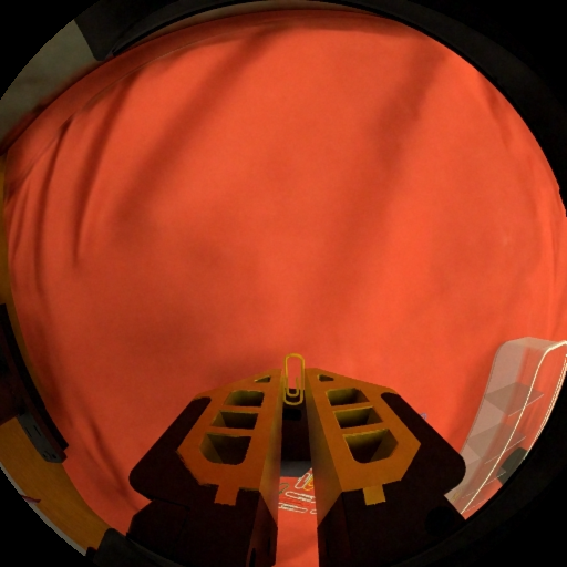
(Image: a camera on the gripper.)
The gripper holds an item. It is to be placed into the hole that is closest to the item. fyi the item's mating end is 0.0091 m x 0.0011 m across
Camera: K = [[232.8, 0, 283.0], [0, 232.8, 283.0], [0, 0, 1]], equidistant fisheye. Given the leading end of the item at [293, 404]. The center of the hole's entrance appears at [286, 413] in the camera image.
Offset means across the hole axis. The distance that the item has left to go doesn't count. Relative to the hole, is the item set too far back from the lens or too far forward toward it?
Too far back from the lens, 5.0 mm.
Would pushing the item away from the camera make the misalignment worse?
Yes
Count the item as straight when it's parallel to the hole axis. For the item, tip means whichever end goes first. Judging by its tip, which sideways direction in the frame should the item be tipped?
Left
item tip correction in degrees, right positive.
-12
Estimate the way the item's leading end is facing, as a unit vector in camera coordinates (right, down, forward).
[0.05, 0.88, 0.47]
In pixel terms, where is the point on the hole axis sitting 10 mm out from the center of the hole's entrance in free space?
[290, 402]
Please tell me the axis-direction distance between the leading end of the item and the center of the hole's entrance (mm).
1.9 mm
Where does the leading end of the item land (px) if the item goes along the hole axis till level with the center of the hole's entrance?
[292, 406]
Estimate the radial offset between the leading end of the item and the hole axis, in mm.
5.2 mm
